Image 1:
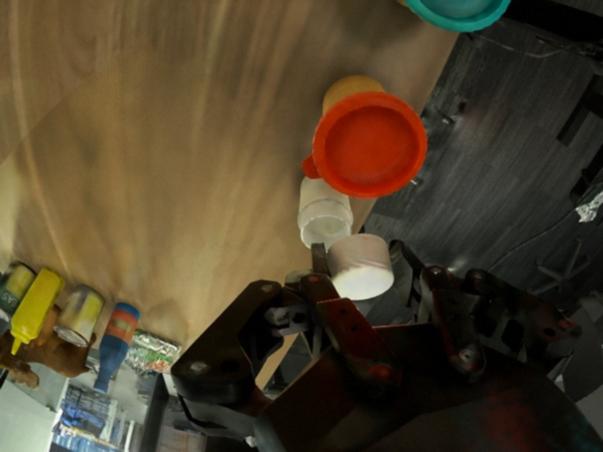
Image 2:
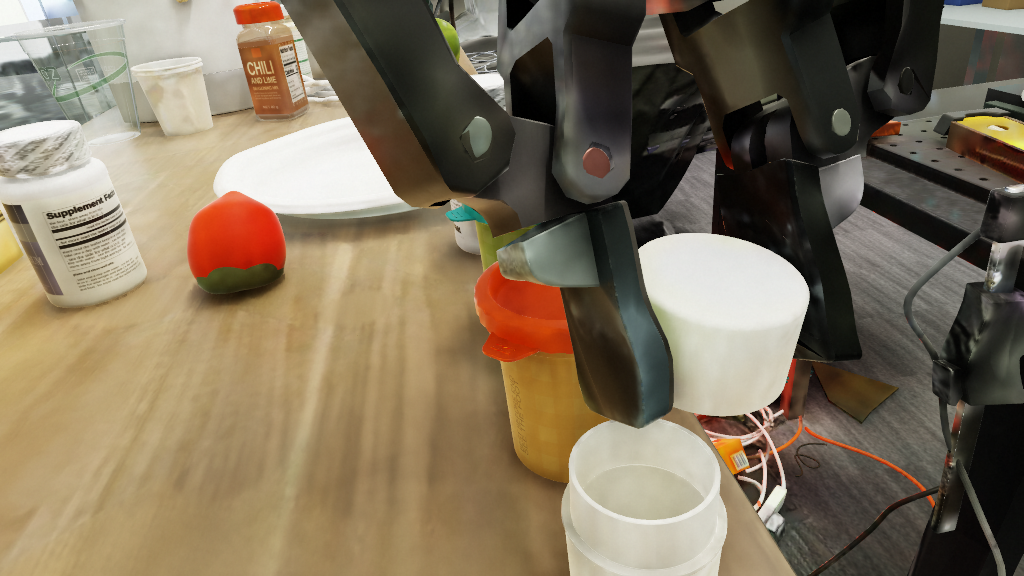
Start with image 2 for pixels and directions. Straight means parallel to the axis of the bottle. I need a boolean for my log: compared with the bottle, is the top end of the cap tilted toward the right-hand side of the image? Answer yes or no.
yes
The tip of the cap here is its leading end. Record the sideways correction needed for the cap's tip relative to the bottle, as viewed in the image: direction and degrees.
Right, 7°
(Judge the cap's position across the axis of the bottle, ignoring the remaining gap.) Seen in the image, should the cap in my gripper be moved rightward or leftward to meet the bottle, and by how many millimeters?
Leftward, 10.0 mm
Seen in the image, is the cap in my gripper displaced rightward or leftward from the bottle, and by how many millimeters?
Rightward, 10.0 mm
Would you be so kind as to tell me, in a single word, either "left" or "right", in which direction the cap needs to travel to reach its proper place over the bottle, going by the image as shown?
left
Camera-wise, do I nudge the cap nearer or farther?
nearer
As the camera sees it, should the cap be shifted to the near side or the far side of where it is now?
the near side
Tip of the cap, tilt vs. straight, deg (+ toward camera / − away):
-4°
